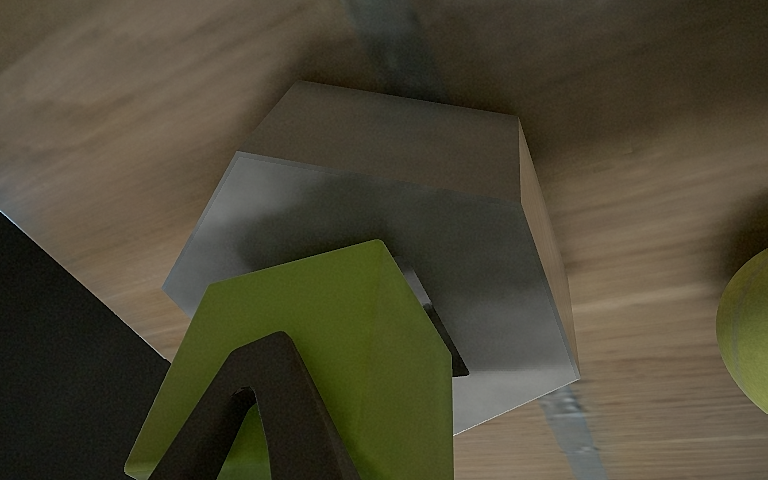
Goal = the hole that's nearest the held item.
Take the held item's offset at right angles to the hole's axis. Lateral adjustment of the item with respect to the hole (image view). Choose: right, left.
Right

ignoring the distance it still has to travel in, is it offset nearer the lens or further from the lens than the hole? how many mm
nearer the lens, 12.3 mm

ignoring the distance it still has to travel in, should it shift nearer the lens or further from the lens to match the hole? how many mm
further from the lens, 12.3 mm

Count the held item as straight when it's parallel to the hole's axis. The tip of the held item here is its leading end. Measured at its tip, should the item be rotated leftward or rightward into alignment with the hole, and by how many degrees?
Rightward, 7°

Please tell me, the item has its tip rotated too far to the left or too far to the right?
Too far to the left.

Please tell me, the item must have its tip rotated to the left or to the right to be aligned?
To the right.

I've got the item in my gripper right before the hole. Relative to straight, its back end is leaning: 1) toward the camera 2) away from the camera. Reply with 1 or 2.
2

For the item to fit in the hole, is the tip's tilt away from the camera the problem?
No
